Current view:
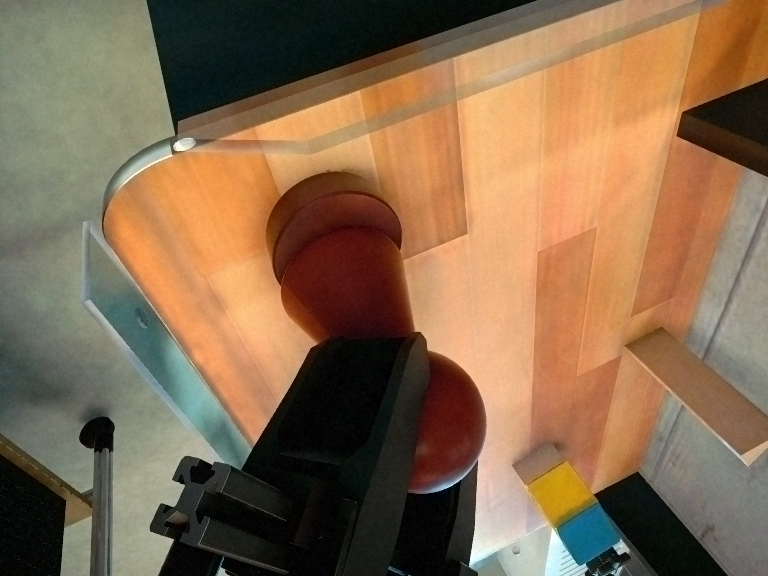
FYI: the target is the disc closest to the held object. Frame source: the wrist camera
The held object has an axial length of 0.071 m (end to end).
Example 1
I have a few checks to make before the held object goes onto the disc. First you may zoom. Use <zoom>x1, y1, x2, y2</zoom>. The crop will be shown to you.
<zoom>160, 30, 620, 490</zoom>
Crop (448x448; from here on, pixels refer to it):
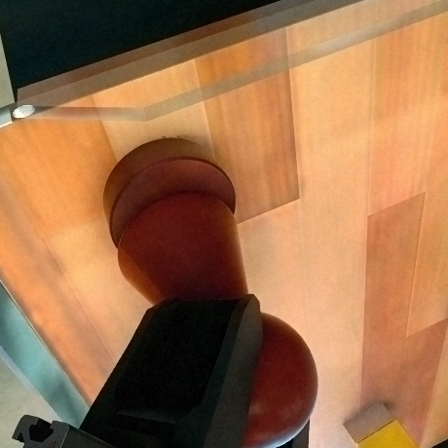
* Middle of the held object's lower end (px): (178, 244)
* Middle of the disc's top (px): (176, 218)
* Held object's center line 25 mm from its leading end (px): (206, 296)
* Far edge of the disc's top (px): (199, 260)
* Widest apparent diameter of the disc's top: 133 px
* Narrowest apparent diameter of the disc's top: 105 px
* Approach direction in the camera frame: [-0.37, -0.59, 0.71]
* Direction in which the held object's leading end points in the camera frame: [-0.37, -0.59, 0.72]
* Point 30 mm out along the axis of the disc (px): (213, 281)
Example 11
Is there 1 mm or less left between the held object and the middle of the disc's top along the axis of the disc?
Yes
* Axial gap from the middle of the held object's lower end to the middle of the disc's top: 0.5 mm
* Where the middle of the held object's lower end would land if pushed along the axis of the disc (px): (178, 244)
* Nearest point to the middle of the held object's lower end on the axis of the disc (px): (177, 219)
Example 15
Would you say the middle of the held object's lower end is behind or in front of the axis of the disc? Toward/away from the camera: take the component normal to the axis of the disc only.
Behind
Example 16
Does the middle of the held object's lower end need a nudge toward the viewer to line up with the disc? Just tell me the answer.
Yes
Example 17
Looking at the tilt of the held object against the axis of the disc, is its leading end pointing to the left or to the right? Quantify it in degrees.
0°
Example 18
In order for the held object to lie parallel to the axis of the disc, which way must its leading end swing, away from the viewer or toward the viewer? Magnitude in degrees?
1° toward
